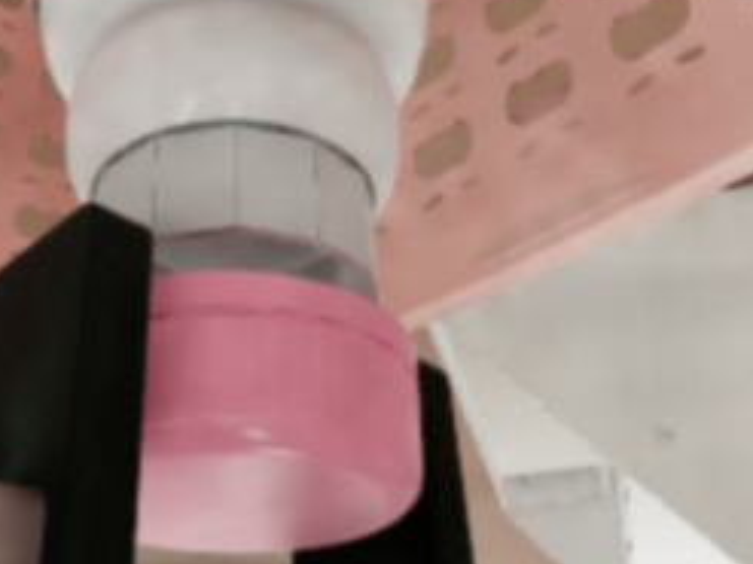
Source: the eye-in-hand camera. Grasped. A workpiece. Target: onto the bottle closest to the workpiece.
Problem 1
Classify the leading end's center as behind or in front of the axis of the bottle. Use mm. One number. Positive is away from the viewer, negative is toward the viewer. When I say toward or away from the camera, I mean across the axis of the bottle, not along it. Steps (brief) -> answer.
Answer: Leading end at [231, 362], bottle at [233, 308]
Gap along the axis ≈ 8.7 mm
Pushed straight on, it lands at [232, 293]
Its miss has a component of 14.7 px toward the viewer
Scale that way ≈ 4.24 px/mm
Offset = 14.7 / 4.24 = 3.5 mm
So: -3.5
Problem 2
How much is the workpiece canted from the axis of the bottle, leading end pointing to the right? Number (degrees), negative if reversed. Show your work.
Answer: Leading end at [231, 362]
10 mm back along its center line: [228, 449]
If it were straight, that would be at [230, 448]
The difference has a component of 1.8 px to the left
At about 9.55 px/mm, that's 1.8 / 9.55 = 0.2 mm
Its rear end leans asin(0.2 / 10) = 1° that way, so its leading end points to the right
So: 1
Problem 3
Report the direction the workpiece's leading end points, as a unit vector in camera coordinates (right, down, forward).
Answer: [0.01, -0.88, 0.48]
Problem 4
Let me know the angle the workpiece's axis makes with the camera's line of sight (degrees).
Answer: 65°
